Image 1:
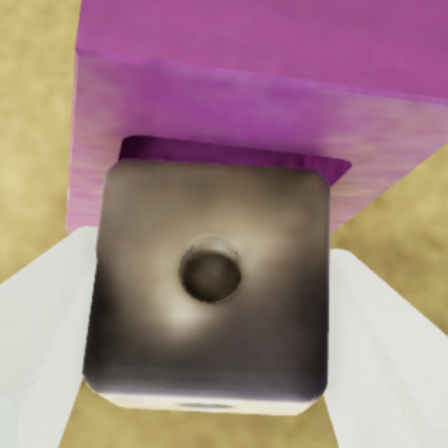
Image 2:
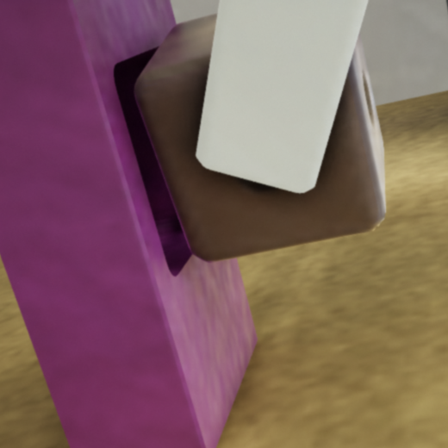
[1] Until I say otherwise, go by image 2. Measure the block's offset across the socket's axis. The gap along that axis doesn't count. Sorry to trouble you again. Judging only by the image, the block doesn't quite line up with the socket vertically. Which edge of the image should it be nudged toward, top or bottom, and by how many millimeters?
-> Bottom, 1.7 mm
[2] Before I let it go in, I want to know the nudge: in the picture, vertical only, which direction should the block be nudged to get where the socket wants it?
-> Down
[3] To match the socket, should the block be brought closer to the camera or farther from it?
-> Farther
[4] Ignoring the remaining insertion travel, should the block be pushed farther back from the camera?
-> Yes.
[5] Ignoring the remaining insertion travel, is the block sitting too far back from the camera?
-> No.
